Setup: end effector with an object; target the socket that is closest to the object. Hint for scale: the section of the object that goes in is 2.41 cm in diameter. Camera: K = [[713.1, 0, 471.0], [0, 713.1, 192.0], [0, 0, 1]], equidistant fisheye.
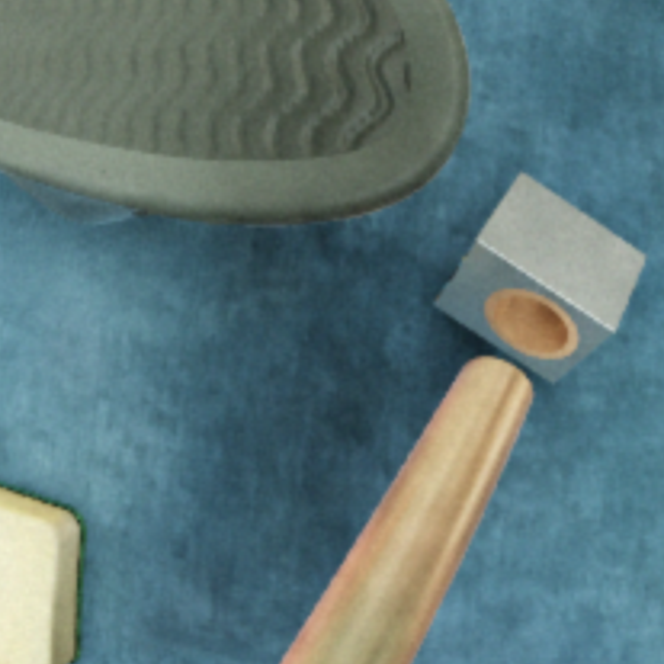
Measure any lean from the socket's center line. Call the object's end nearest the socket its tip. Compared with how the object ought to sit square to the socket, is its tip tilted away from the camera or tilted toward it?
Away from the camera
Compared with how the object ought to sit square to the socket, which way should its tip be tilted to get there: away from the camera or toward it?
Toward it
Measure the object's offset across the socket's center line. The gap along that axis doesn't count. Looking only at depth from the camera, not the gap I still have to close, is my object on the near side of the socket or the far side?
It's on the near side.
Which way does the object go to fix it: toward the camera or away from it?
Away from the camera, 4.6 mm.
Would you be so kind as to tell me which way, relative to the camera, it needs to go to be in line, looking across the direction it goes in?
Away from the camera
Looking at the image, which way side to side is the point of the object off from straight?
Left
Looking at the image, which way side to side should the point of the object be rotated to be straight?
Right
